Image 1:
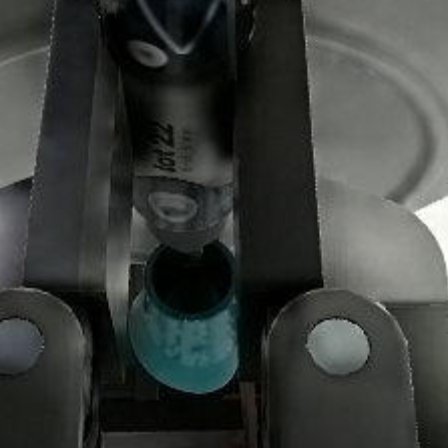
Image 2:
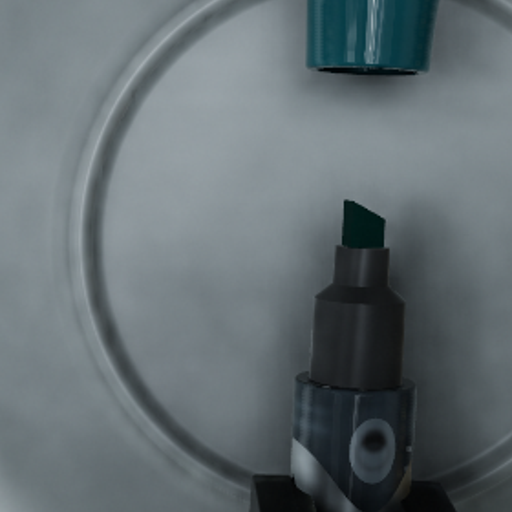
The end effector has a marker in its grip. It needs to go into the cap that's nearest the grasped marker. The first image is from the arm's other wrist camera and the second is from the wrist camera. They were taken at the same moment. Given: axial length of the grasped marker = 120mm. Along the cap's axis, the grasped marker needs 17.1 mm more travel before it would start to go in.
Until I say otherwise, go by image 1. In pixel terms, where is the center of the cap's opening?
[191, 275]
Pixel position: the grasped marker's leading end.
[193, 246]
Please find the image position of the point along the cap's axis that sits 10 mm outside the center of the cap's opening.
[191, 252]
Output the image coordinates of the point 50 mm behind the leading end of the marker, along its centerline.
[187, 77]
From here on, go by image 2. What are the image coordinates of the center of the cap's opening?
[366, 71]
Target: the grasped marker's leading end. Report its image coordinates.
[359, 200]
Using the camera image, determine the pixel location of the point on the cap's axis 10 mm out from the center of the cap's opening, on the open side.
[362, 146]
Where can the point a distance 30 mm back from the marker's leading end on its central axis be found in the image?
[347, 422]
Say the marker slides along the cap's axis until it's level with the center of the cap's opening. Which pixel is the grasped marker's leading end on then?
[367, 70]
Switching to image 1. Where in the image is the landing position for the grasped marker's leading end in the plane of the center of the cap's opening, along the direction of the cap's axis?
[193, 286]
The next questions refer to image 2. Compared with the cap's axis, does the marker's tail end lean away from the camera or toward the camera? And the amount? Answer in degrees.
0 deg
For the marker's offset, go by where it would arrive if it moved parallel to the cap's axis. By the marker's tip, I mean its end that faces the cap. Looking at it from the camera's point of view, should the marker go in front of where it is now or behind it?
behind
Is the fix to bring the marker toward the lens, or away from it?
Away from the lens, 2 mm.
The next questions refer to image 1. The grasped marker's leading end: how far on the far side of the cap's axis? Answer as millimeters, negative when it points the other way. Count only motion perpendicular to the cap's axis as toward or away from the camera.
-2
